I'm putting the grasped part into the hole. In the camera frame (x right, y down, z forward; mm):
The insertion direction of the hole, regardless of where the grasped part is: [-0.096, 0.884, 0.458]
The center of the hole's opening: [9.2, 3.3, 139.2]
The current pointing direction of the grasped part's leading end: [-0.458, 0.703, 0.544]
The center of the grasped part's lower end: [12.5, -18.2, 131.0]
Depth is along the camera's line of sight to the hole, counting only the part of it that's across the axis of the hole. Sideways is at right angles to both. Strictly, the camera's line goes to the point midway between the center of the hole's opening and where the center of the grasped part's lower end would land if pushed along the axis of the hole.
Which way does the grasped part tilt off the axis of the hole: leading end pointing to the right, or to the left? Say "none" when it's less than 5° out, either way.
left
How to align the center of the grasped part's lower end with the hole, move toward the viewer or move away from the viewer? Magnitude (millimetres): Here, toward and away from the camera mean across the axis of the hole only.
2.7 mm toward
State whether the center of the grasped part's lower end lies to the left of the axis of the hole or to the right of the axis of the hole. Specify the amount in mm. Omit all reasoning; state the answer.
0.8 mm right
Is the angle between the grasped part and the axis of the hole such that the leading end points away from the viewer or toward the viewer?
away
